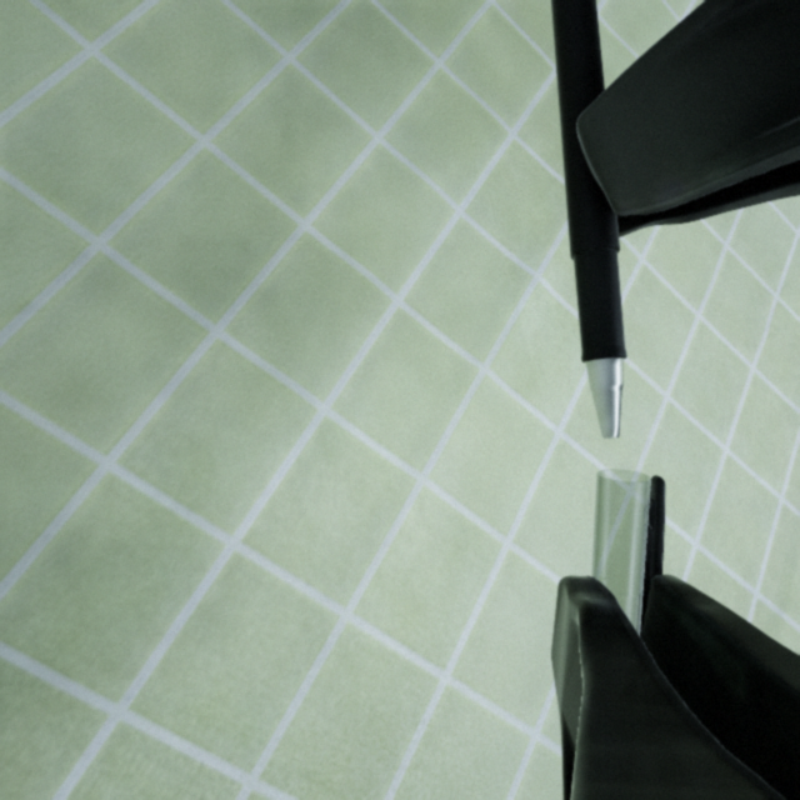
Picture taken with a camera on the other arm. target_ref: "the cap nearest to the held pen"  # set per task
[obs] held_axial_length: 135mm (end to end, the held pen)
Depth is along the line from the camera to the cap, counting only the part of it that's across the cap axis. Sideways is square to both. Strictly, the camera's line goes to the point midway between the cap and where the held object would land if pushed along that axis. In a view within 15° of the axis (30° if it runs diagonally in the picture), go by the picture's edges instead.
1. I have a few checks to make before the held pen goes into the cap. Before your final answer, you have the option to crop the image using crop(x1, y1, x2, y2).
crop(440, 300, 680, 540)
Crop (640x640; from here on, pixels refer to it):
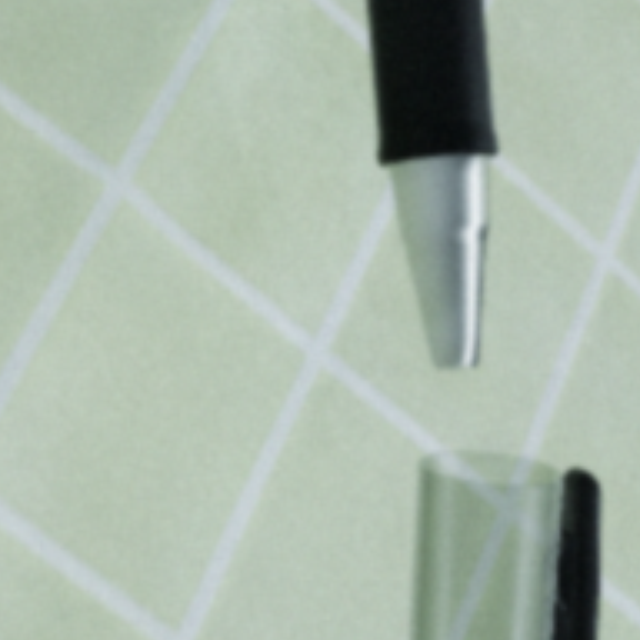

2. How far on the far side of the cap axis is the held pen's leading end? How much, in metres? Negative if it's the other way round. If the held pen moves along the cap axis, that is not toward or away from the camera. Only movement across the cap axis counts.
0.0015

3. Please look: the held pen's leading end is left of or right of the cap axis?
Left

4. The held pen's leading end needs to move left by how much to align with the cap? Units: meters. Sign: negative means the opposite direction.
-0.0027

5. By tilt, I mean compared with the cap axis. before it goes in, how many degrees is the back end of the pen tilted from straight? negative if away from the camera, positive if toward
-8°

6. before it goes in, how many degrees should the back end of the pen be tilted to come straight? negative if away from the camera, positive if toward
+8°

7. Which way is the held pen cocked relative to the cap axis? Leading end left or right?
Right

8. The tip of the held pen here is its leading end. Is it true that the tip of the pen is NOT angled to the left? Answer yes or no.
yes

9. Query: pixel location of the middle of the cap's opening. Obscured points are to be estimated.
(489, 467)

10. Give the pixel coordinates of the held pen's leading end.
(455, 368)

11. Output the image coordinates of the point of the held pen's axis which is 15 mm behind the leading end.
(438, 166)

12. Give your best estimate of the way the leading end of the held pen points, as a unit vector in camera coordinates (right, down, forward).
[0.06, 1.00, -0.05]

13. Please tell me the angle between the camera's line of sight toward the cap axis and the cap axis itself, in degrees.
76

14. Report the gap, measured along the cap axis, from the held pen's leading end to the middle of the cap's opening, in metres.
0.0069

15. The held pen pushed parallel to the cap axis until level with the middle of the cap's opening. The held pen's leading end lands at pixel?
(450, 459)
